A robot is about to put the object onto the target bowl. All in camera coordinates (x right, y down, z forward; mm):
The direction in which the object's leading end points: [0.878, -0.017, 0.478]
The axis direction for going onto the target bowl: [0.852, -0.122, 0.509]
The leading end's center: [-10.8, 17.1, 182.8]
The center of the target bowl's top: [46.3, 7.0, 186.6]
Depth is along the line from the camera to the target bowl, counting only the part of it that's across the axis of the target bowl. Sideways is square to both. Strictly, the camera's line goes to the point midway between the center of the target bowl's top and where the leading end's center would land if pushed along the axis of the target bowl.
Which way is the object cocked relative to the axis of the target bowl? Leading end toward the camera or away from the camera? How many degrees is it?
1 degree toward

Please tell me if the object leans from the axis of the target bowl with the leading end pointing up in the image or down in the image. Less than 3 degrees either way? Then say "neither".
down

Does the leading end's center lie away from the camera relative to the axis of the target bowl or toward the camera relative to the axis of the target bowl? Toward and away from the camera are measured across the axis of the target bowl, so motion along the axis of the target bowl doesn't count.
away
